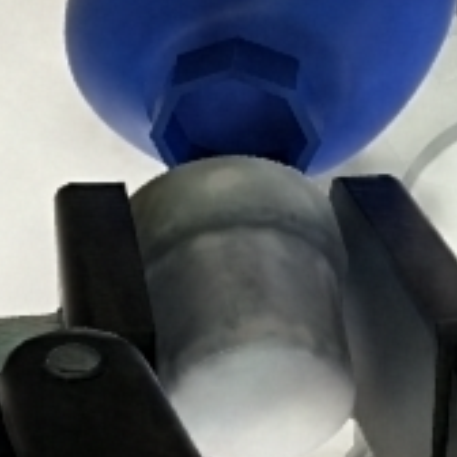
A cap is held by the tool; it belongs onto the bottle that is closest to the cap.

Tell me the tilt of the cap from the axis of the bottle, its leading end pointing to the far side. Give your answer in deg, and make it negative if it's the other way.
-1

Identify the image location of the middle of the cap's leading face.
(220, 239)

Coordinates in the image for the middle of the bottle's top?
(233, 139)

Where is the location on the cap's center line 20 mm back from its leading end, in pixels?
(252, 380)

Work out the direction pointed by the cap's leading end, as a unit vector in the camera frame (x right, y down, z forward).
[-0.01, -0.59, 0.81]

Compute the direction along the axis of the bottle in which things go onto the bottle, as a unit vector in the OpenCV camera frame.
[0.24, -0.56, 0.79]

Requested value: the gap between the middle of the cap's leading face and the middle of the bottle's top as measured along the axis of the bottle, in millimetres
17.8 mm

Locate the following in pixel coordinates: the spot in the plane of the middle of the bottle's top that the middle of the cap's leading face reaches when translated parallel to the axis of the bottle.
(234, 140)

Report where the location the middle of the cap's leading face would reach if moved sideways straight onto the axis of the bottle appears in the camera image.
(219, 238)

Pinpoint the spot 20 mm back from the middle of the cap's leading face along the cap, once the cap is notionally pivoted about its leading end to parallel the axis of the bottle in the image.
(201, 372)
